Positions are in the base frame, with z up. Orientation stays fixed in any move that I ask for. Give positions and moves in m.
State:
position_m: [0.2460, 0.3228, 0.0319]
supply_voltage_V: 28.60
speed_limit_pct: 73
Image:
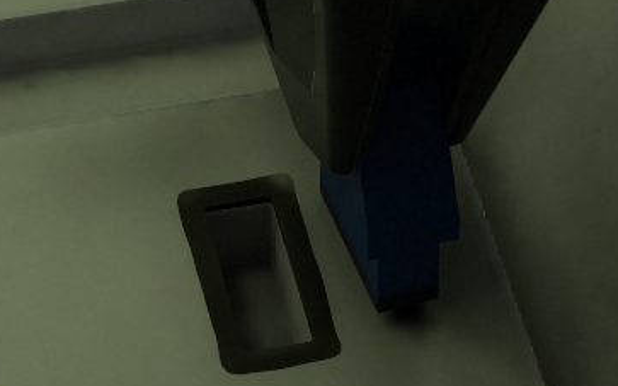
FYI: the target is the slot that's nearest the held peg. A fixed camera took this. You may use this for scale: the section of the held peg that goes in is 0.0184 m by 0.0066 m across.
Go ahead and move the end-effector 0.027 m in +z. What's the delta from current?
[0.0000, 0.0000, 0.0270]

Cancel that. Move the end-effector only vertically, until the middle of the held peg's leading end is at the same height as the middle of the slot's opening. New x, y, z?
[0.2460, 0.3228, 0.0307]
